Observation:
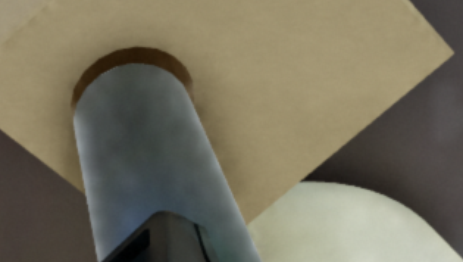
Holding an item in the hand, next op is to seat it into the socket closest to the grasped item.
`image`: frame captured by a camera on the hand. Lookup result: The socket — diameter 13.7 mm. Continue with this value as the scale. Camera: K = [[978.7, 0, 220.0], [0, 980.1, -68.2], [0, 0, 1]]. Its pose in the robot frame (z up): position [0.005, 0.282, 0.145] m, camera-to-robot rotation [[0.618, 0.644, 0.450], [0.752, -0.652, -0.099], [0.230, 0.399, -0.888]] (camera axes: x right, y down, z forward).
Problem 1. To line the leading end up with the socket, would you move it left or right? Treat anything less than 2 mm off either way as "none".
none

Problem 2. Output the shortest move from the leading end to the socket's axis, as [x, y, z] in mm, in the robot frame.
[0.5, 0.3, 0.0]

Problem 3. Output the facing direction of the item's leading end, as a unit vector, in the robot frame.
[0.10, -0.08, -0.99]

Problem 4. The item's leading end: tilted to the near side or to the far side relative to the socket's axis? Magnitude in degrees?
7° to the far side

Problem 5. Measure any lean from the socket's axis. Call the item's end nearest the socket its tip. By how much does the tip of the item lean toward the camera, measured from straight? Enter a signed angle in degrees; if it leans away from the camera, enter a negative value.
-7°

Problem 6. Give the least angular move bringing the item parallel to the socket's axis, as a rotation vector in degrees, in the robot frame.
[4, 6, 0]

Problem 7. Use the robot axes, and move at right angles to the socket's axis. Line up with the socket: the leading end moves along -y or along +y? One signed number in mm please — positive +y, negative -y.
0.3
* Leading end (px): (132, 115)
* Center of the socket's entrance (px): (133, 100)
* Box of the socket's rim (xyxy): [71, 47, 193, 152]
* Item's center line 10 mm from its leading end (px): (146, 161)
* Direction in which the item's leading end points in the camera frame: [-0.22, -0.28, 0.93]
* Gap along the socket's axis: 2.9 mm
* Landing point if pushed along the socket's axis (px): (128, 100)
